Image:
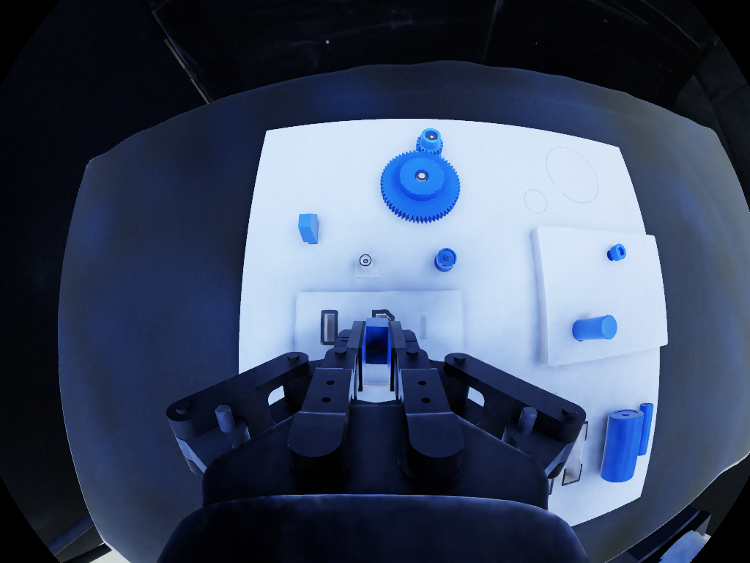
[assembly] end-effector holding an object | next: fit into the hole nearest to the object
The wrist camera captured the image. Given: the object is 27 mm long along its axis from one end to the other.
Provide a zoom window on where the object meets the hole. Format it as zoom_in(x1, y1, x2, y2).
zoom_in(340, 270, 440, 370)
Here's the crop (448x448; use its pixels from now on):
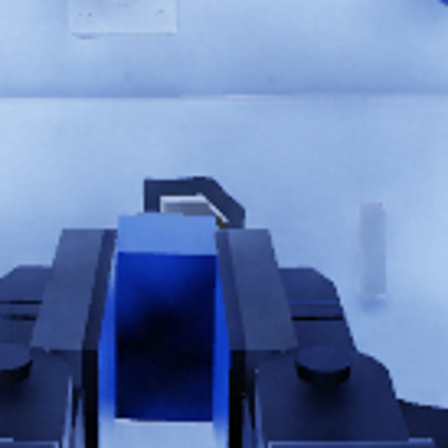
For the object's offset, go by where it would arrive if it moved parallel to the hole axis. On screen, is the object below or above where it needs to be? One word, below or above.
below
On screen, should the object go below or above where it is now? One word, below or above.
above
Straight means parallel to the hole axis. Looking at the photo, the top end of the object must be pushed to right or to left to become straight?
left
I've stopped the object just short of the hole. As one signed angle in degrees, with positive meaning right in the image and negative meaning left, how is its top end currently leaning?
3°
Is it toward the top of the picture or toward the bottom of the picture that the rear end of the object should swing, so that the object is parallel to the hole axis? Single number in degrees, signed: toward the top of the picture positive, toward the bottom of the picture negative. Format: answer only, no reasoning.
19
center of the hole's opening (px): (192, 256)
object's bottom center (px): (163, 271)
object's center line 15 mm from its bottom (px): (164, 306)
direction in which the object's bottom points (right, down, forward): [0.00, -0.13, 0.99]
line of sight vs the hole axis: 3°
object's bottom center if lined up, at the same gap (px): (187, 251)
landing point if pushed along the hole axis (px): (171, 274)
